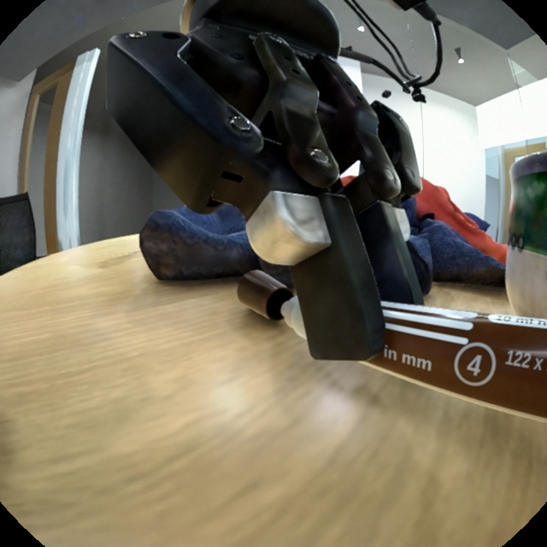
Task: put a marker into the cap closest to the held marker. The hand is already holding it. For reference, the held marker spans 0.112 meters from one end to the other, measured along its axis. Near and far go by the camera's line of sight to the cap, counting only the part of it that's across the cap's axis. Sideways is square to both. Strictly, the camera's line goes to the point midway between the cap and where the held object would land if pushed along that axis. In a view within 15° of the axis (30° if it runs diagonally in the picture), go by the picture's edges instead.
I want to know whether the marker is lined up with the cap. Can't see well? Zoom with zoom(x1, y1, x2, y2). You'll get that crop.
zoom(230, 240, 330, 340)
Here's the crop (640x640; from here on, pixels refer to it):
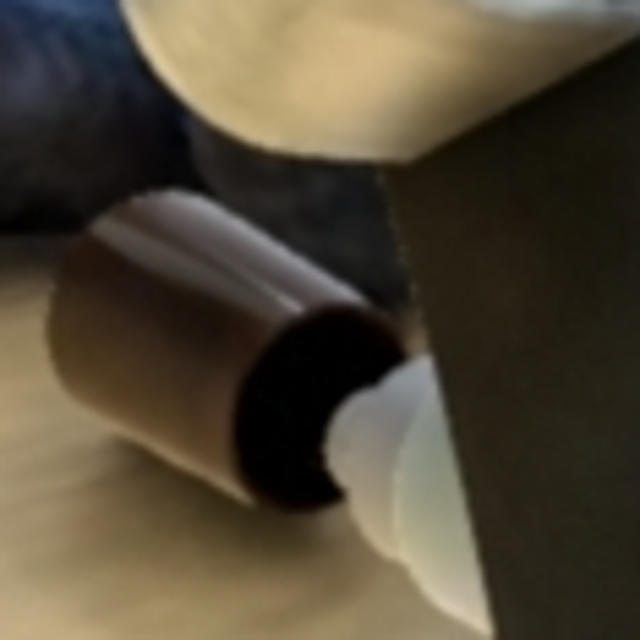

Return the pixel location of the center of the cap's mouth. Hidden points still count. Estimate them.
(324, 411)

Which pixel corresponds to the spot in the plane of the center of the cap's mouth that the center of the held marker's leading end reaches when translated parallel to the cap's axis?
(298, 424)

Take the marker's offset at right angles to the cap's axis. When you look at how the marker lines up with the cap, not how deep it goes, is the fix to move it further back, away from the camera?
Yes

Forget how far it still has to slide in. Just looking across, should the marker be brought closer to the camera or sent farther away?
farther away

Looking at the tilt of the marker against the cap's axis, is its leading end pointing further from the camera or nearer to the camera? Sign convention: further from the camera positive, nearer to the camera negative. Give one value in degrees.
10.6

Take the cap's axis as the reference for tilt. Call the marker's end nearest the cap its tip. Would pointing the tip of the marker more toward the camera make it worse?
No

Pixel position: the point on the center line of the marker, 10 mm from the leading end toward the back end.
(399, 459)

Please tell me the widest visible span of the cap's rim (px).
208 px

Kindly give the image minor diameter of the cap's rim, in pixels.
155 px

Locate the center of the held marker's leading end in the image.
(313, 433)
